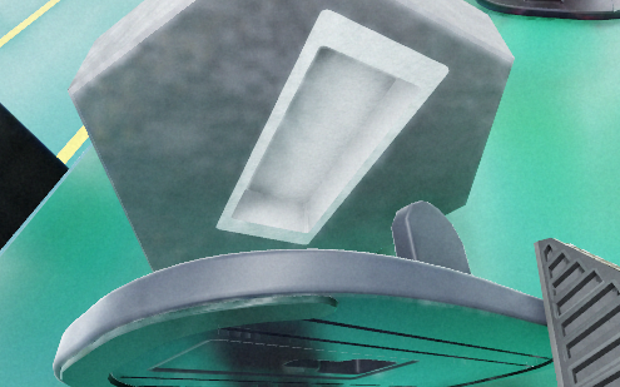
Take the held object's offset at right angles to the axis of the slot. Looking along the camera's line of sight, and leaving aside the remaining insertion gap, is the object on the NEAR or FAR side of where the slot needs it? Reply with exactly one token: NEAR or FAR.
FAR
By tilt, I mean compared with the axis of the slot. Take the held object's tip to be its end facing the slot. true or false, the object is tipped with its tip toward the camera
true
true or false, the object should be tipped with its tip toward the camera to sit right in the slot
false
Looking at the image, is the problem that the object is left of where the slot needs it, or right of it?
It's right of it.
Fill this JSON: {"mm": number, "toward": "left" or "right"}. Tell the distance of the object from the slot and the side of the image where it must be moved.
{"mm": 5.0, "toward": "left"}
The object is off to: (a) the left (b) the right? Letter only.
b
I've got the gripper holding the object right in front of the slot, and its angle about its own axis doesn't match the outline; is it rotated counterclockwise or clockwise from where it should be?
It's rotated 15° clockwise from where it should be.
